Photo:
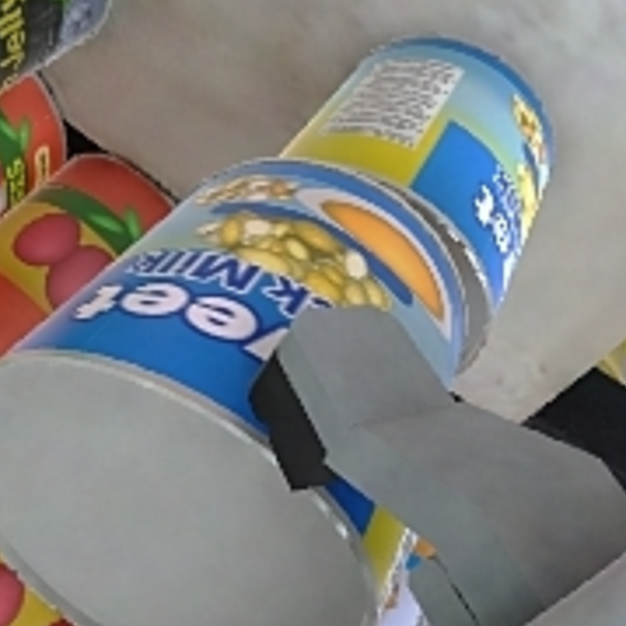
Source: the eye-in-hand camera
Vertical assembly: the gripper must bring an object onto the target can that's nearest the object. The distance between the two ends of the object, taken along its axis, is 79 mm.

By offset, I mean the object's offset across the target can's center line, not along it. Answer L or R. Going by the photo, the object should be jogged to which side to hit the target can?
R

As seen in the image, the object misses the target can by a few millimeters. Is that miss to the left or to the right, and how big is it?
To the left, 6.5 mm

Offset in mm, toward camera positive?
10.0 mm

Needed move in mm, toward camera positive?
-10.0 mm

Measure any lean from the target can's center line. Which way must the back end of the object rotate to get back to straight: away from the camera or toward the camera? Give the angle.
Away from the camera, 15.2°

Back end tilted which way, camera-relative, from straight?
Toward the camera.

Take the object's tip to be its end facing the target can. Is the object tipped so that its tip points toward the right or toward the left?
Its tip points toward the left.
